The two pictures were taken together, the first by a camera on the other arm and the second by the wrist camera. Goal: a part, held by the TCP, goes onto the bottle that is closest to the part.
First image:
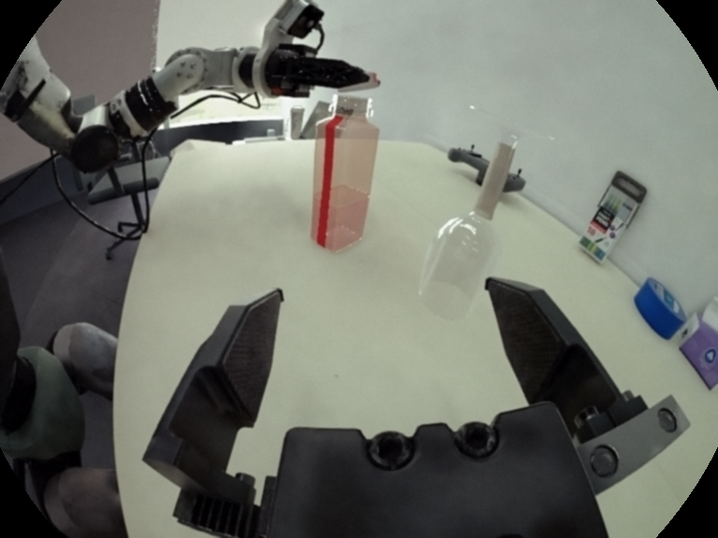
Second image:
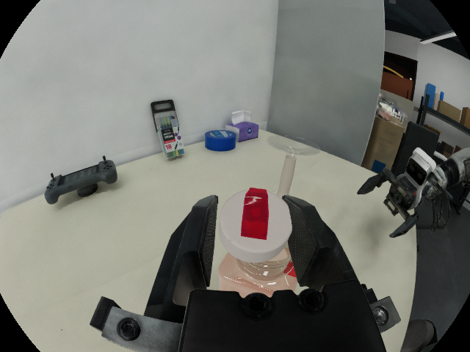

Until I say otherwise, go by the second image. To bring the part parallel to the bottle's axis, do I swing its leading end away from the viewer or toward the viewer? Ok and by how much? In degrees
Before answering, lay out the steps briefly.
Leading end at [254, 229]
10 mm back along its center line: [256, 221]
If it were straight, that would be at [256, 216]
The difference has a component of 3.7 px toward the viewer
At about 1.28 px/mm, that's 3.7 / 1.28 = 2.9 mm
Its back end leans asin(2.9 / 10) = 17° that way, so its leading end points away from the viewer
Final answer: toward, 17°
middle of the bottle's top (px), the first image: [353, 96]
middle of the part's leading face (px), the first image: [358, 89]
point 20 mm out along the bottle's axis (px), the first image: [356, 77]
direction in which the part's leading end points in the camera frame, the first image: [0.14, 0.84, 0.52]
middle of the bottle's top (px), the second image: [270, 238]
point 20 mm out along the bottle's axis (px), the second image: [276, 214]
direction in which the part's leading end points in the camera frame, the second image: [-0.02, 0.68, 0.73]
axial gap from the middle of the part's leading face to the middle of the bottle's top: 7.7 mm
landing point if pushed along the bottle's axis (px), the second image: [252, 237]
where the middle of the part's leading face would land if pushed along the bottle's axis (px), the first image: [357, 96]
